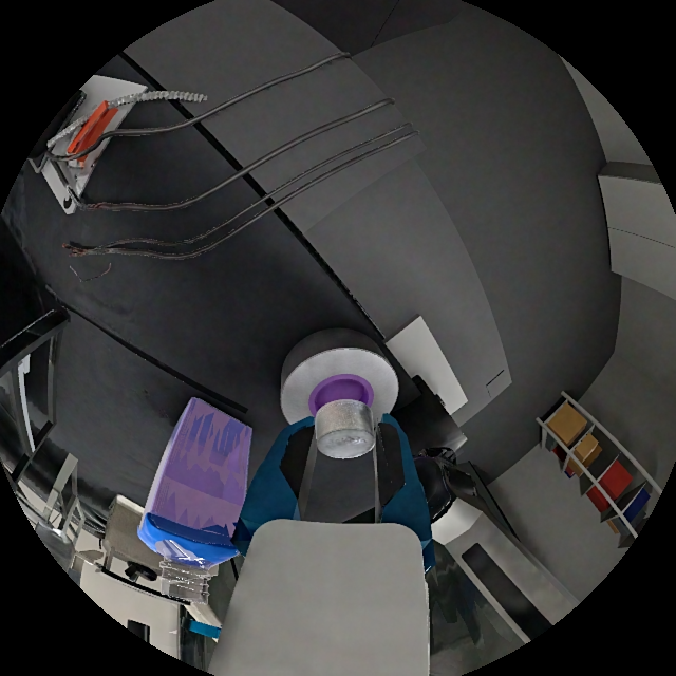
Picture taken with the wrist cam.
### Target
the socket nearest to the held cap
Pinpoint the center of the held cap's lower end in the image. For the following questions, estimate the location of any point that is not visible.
[344, 417]

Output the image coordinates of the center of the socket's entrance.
[341, 401]

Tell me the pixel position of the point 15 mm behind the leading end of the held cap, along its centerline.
[345, 435]

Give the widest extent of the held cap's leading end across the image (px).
56

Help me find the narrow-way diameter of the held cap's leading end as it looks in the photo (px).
34

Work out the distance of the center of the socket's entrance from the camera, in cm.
20.8 cm

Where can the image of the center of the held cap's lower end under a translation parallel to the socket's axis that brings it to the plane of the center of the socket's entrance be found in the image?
[337, 393]

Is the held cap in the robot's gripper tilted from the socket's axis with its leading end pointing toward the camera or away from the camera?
toward

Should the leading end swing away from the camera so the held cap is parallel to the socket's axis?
yes

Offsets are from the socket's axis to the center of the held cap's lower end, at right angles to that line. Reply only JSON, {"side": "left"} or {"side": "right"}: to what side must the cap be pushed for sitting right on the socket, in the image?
{"side": "right"}

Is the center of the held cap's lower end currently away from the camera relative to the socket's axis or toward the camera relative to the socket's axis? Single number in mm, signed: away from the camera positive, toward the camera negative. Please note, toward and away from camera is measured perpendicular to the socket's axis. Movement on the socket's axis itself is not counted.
-10

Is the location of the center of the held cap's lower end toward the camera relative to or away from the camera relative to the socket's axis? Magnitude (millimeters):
10 mm toward

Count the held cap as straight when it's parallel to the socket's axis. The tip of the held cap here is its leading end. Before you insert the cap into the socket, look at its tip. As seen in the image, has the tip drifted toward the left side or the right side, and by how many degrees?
The right side, 9 degrees

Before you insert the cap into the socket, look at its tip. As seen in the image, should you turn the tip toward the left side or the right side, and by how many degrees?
The left side, 9 degrees

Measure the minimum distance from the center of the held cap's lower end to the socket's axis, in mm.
10
